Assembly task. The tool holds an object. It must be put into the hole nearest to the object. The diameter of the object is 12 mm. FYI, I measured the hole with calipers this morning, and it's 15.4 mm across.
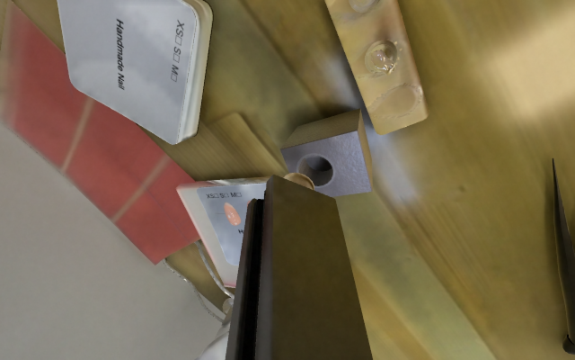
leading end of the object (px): [297, 186]
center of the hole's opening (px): [315, 171]
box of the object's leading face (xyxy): [281, 172, 314, 199]
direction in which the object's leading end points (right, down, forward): [0.28, -0.59, 0.76]
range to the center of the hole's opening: 10.1 cm
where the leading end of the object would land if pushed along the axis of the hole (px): [310, 159]
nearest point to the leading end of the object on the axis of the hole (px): [304, 200]
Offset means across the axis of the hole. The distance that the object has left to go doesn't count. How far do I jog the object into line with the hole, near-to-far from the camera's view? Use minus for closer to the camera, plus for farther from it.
+4.7 mm
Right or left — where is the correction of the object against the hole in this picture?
Right
